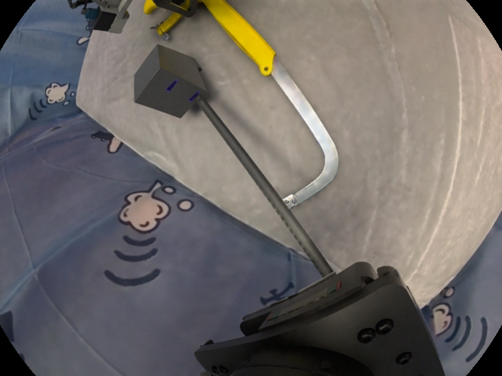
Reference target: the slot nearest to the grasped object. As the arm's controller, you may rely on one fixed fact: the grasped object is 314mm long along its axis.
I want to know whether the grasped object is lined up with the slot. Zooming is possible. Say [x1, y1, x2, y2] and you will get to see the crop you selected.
[160, 50, 260, 150]
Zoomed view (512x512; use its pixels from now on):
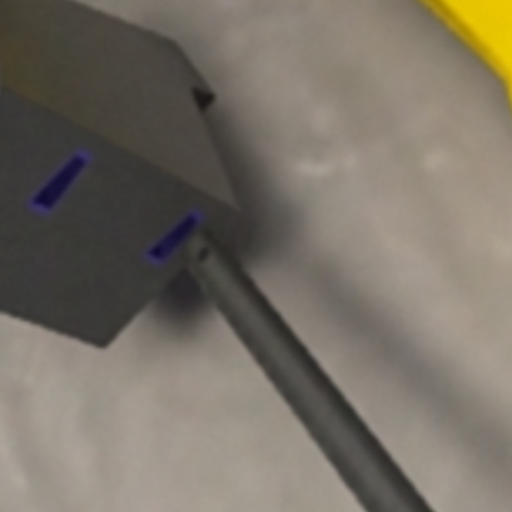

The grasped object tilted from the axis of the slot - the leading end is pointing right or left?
left

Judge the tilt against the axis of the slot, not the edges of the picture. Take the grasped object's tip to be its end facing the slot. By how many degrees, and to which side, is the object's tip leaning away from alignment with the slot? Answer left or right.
11 degrees, left

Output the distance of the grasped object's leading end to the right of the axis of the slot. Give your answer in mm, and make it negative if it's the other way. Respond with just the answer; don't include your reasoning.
3

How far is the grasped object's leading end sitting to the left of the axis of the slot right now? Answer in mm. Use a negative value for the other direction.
-3

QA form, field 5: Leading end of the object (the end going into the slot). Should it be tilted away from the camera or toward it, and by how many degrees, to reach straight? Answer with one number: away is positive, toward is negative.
-3°

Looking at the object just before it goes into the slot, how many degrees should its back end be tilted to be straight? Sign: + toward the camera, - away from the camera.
-3°
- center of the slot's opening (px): (176, 237)
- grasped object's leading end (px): (192, 239)
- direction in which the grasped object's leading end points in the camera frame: [-0.55, -0.78, 0.31]
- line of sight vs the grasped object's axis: 41 degrees
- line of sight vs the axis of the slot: 43 degrees
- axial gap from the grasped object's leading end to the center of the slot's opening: 4 mm
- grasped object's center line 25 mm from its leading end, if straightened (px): (218, 312)
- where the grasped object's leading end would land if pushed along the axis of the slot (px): (189, 230)
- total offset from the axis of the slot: 3 mm
